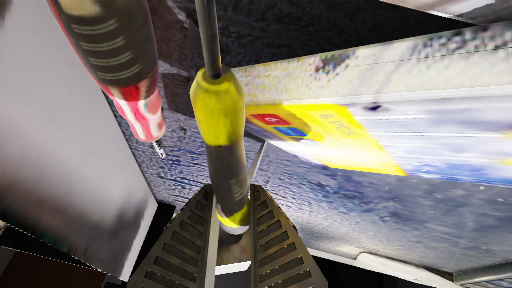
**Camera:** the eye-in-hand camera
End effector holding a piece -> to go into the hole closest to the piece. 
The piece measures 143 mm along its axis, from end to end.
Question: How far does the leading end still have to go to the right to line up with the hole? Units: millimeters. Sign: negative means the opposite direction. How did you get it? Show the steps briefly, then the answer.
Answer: Leading end at (235, 219), hole at (226, 228)
Gap along the axis ≈ 6.2 mm
Pushed straight in, it lands at (234, 223)
Its miss has a component of 7.5 px to the right
Scale that way ≈ 2.07 px/mm
Offset = 7.5 / 2.07 = 3.6 mm
=> -3.6
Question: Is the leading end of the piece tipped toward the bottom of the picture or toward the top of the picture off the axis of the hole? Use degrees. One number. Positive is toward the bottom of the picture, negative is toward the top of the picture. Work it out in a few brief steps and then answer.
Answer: Leading end at (235, 219)
50 mm back along its center line: (229, 174)
If it were straight, that would be at (242, 178)
The difference has a component of 3.5 px toward the top of the picture
At about 2.84 px/mm, that's 3.5 / 2.84 = 1.2 mm
Its back end leans asin(1.2 / 50) = 1° that way, so its leading end points toward the bottom of the picture
=> 1
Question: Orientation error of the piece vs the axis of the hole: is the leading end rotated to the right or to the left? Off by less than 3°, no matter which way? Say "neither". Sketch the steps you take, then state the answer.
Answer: Leading end at (235, 219)
50 mm back along its center line: (229, 174)
If it were straight, that would be at (242, 178)
The difference has a component of 14.0 px to the left
At about 3.08 px/mm, that's 14.0 / 3.08 = 4.5 mm
Its back end leans asin(4.5 / 50) = 5° that way, so its leading end points to the right
=> Right
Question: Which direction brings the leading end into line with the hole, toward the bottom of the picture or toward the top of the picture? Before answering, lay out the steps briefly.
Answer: Leading end at (235, 219), hole at (226, 228)
Gap along the axis ≈ 6.2 mm
Pushed straight in, it lands at (234, 223)
Its miss has a component of 5.0 px toward the top of the picture
Scale that way ≈ 2.07 px/mm
Offset = 5.0 / 2.07 = 2.4 mm
=> Down
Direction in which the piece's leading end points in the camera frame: [-0.02, 0.52, 0.86]
